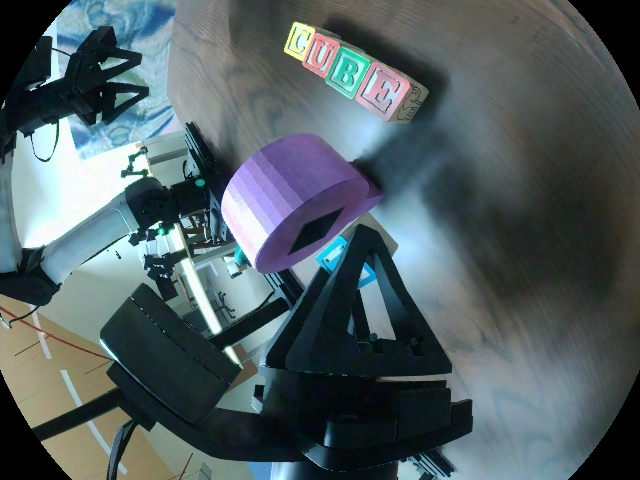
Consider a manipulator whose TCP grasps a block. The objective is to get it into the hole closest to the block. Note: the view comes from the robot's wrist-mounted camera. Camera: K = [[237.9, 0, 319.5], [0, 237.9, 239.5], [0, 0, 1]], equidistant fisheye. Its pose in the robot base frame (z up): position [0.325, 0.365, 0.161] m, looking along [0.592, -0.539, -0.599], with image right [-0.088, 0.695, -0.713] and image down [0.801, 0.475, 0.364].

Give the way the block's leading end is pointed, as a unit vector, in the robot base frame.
[-0.50, -0.85, 0.19]

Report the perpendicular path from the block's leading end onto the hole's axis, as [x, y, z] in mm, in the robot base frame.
[10.1, -4.4, 4.3]

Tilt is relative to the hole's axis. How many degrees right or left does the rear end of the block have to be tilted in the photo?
4° left.

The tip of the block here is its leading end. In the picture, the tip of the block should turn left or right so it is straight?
right

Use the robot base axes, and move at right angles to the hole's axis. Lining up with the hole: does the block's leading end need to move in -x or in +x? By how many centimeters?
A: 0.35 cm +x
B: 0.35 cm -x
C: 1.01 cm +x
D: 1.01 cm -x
C

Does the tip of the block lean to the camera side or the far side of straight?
It leans to the camera side, by 12°.

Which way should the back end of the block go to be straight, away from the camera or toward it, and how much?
Toward the camera, 12 degrees.

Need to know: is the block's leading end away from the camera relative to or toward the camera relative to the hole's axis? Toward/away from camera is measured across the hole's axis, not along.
Toward

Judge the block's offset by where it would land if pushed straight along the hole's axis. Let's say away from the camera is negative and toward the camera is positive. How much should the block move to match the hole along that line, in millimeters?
-5.5 mm

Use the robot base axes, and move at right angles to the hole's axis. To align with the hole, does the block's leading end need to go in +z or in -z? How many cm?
+z, 0.43 cm

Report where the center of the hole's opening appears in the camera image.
(315, 231)

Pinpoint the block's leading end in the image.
(340, 234)

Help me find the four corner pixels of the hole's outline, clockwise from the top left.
(304, 224), (342, 208), (324, 236), (289, 253)

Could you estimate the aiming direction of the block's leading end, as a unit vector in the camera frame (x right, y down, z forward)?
[-0.68, -0.73, 0.05]

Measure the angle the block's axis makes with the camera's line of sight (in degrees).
90°

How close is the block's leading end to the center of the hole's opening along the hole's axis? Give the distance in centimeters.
1.25 cm

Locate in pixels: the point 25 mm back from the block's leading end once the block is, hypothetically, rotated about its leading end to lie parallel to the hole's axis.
(367, 267)

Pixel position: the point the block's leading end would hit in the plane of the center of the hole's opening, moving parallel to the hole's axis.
(327, 218)
